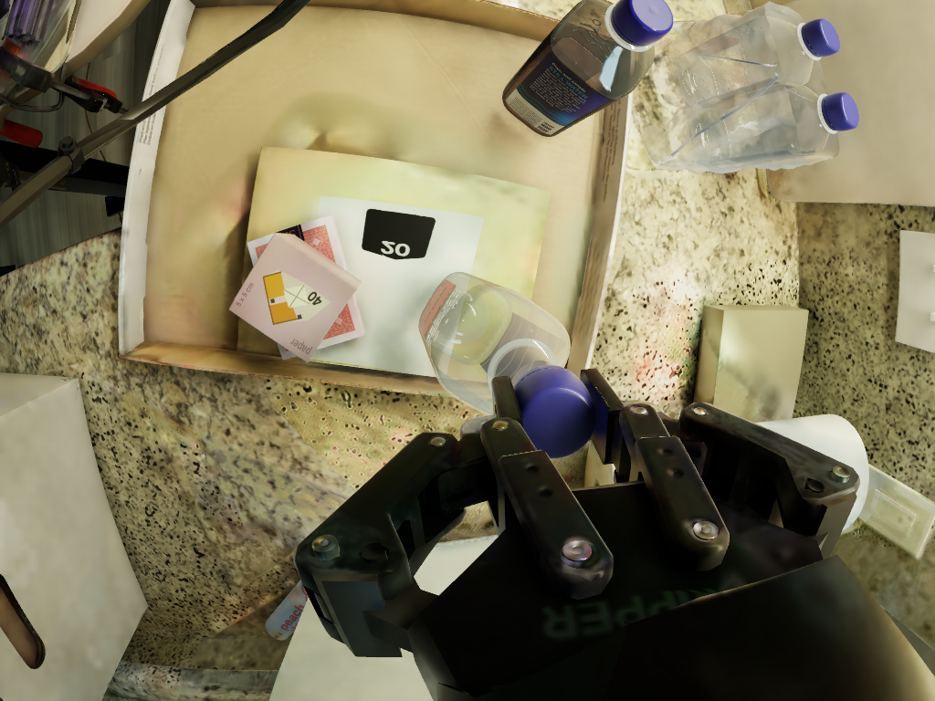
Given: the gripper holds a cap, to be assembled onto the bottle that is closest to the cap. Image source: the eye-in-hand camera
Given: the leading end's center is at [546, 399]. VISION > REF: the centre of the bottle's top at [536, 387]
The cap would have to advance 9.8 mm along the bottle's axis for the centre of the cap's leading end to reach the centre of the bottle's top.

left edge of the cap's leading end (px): [509, 399]
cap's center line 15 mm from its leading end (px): [554, 417]
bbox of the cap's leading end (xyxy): [509, 363, 582, 431]
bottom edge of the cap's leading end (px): [544, 431]
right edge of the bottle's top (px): [563, 385]
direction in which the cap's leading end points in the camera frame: [-0.01, -0.33, 0.95]
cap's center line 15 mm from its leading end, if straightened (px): [561, 413]
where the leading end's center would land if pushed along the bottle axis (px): [538, 391]
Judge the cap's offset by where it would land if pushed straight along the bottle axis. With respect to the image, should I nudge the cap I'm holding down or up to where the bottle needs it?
up
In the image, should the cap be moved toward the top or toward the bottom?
Top
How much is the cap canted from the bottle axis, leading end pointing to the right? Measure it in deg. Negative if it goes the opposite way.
10
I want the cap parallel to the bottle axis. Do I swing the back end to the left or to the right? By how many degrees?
10 deg right
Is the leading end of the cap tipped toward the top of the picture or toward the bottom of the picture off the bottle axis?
up
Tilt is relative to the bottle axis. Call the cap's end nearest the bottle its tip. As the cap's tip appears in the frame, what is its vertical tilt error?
Tip tilted up
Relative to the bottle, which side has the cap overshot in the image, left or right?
Right
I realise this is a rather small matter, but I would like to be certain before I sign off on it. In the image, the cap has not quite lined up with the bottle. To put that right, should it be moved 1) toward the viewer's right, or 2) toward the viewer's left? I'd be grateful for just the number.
2
